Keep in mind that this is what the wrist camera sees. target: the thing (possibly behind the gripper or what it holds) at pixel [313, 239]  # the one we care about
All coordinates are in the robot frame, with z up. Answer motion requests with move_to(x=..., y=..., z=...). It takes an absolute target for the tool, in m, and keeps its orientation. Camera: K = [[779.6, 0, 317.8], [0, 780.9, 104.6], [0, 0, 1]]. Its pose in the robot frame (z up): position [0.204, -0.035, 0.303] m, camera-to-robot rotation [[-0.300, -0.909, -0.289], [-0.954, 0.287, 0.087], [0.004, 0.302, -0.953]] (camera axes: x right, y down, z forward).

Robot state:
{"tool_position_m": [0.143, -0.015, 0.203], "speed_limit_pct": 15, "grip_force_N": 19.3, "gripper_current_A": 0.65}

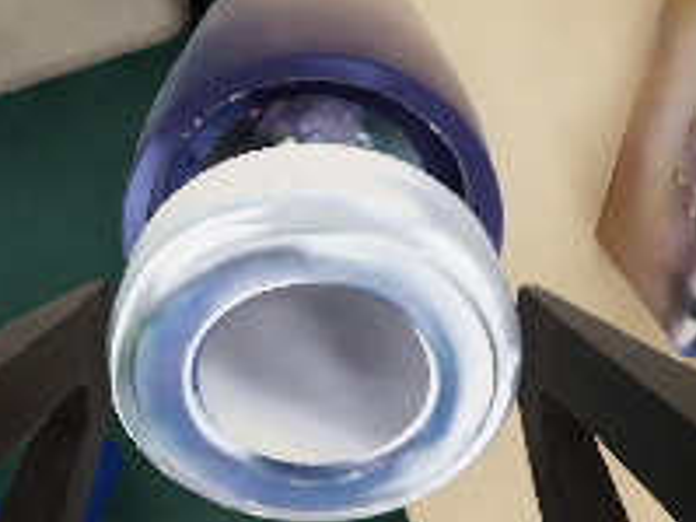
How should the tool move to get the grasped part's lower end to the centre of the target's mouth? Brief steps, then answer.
Now at [0.143, -0.015, 0.203]
Move by [0.001, 0.000, -0.024]
x: 0.143 + 0.001 = 0.144
y: -0.015 + 0.000 = -0.015
z: 0.203 - 0.024 = 0.179
=> move_to(x=0.144, y=-0.015, z=0.179)
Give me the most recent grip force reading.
19.3 N
